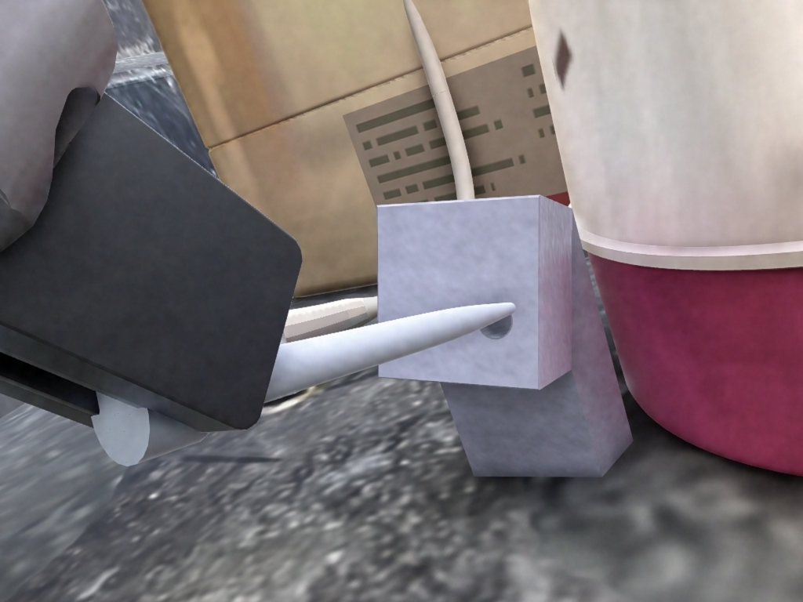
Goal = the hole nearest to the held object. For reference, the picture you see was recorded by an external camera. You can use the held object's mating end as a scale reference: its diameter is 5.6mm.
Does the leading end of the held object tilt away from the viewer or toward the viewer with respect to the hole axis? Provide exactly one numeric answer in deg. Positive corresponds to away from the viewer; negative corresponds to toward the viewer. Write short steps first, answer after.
Leading end at x=510, y=308
50 mm back along its center line: x=363, y=348
If it were straight, that would be at x=402, y=326
The difference has a component of 44.1 px away from the viewer
At about 6.15 px/mm, that's 44.1 / 6.15 = 7.2 mm
Its back end leans asin(7.2 / 50) = 8° that way, so its leading end points toward the viewer
Answer: -8

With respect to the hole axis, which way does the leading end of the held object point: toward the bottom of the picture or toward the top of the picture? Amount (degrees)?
Up, 2 degrees

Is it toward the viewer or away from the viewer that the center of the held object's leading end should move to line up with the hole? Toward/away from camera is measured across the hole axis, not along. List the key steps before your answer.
Leading end at x=510, y=308, hole at x=494, y=320
Gap along the axis ≈ 10.0 mm
Pushed straight in, it lands at x=523, y=305
Its miss has a component of 31.6 px toward the viewer
Scale that way ≈ 4.26 px/mm
Offset = 31.6 / 4.26 = 7.4 mm
Answer: Away
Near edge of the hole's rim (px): x=511, y=317
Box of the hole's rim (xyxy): [478, 303, 511, 338]
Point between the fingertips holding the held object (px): x=220, y=339
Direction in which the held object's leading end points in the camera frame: [0.57, -0.11, 0.82]
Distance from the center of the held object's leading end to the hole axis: 7.7 mm
